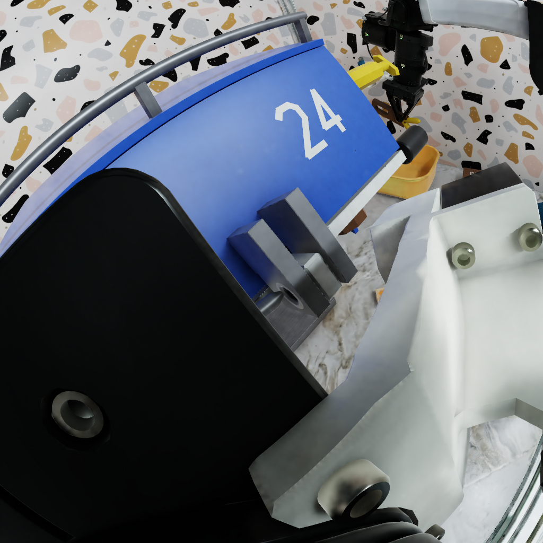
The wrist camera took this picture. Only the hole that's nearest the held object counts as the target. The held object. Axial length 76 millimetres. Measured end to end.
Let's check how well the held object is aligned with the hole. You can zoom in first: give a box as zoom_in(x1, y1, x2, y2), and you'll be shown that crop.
zoom_in(220, 230, 320, 330)
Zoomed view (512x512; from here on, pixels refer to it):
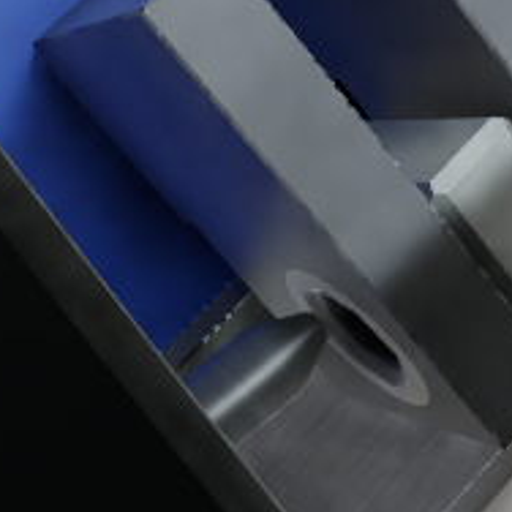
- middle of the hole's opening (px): (356, 338)
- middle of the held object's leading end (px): (319, 322)
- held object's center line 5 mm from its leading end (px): (272, 361)
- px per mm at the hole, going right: 12.0
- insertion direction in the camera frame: [0.68, -0.68, 0.26]
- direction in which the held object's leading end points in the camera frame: [0.77, -0.62, 0.17]
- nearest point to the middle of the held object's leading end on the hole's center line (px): (342, 352)
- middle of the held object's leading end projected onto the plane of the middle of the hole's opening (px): (333, 308)
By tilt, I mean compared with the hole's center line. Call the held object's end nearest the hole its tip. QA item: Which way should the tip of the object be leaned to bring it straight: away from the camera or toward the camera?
The tip should be leaned 5° away from the camera.
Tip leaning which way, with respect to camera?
Toward the camera.
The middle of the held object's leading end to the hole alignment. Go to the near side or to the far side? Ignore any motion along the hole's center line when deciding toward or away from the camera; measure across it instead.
far side
